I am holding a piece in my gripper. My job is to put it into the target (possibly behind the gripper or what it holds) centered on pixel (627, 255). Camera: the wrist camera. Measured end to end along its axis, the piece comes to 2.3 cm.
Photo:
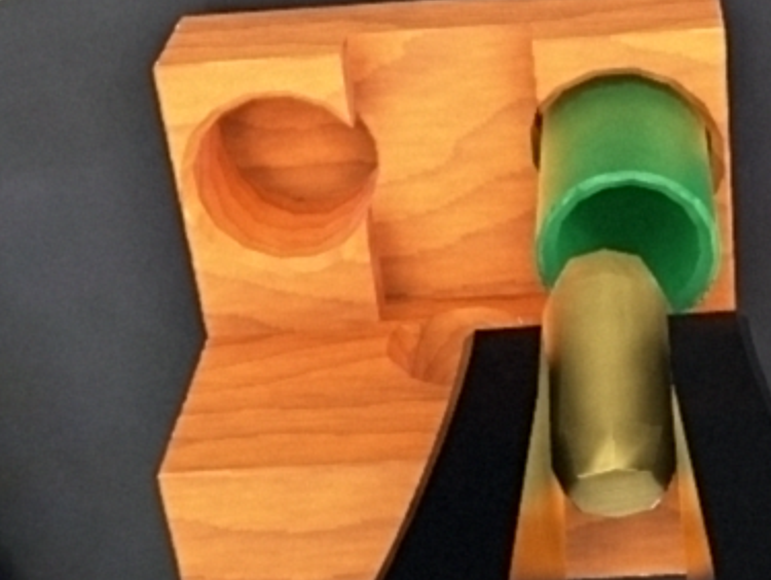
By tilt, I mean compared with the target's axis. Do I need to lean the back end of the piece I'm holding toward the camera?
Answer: Yes.
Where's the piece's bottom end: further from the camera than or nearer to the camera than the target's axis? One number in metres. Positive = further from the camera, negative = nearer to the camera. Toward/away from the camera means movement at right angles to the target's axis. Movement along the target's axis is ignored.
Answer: -0.002
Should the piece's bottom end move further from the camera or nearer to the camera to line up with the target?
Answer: Further
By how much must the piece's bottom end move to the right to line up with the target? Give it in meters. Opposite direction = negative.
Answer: 0.002
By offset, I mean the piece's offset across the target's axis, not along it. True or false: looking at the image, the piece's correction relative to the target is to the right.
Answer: True
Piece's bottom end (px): [605, 275]
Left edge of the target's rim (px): [548, 257]
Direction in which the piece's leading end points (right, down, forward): [-0.02, -0.79, 0.61]
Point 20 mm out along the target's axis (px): [631, 369]
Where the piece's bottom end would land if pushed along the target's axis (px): [604, 241]
